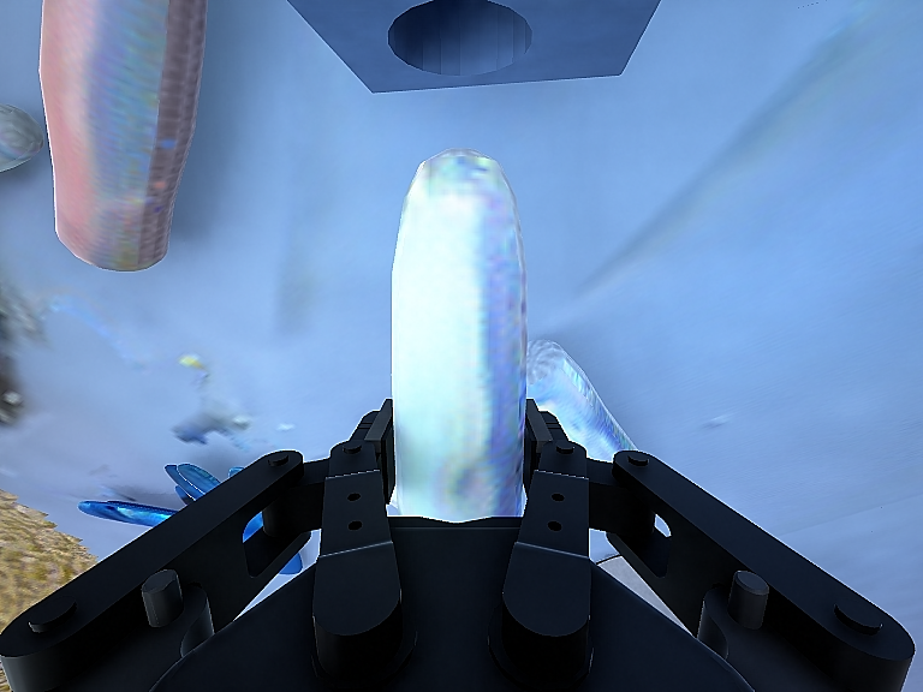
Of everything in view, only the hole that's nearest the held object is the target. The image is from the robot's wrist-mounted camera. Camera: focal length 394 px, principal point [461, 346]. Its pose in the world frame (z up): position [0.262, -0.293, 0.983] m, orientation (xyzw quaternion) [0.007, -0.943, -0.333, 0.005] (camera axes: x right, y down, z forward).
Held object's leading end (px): [460, 152]
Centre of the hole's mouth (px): [459, 43]
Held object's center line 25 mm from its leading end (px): [460, 238]
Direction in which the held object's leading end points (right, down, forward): [0.00, -0.98, -0.21]
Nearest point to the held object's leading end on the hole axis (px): [460, 147]
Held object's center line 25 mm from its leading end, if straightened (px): [461, 238]
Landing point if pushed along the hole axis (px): [460, 55]

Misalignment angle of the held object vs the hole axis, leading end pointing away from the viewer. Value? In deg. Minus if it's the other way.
+1

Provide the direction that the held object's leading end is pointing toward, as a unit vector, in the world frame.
[0.01, -0.89, -0.45]

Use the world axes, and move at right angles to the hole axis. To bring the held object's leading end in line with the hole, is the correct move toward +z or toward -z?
+z

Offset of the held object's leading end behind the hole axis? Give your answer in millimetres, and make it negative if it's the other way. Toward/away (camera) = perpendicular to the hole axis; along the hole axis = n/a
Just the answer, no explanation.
+6.4
